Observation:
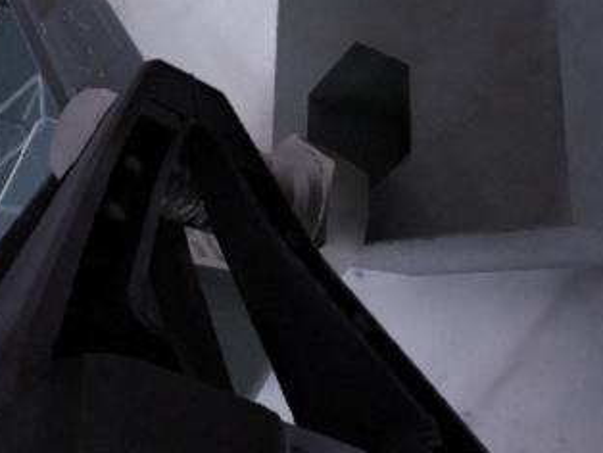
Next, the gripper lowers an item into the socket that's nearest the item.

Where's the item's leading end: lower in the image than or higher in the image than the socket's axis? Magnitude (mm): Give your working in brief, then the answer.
Leading end at (321, 222), socket at (355, 121)
Gap along the axis ≈ 6.1 mm
Pushed straight in, it lands at (348, 227)
Its miss has a component of 105.4 px down in the image
Scale that way ≈ 5.65 px/mm
Offset = 105.4 / 5.65 = 18.7 mm
Answer: Lower, 18.7 mm

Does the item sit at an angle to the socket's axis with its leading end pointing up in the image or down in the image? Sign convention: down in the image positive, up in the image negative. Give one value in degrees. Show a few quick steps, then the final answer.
Leading end at (321, 222)
50 mm back along its center line: (73, 133)
If it were straight, that would be at (60, 176)
The difference has a component of 45.0 px up in the image
At about 6.96 px/mm, that's 45.0 / 6.96 = 6.5 mm
Its tail end leans asin(6.5 / 50) = 7° that way, so its leading end points down in the image
Answer: +7

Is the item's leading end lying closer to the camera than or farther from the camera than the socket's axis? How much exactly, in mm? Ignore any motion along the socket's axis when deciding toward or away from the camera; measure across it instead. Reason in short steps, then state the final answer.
Leading end at (321, 222), socket at (355, 121)
Gap along the axis ≈ 6.1 mm
Pushed straight in, it lands at (348, 227)
Its miss has a component of 12.5 px closer to the camera
Scale that way ≈ 3.75 px/mm
Offset = 12.5 / 3.75 = 3.3 mm
Answer: Closer, 3.3 mm
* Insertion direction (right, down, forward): [0.82, 0.26, 0.52]
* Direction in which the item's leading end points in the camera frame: [0.78, 0.38, 0.49]
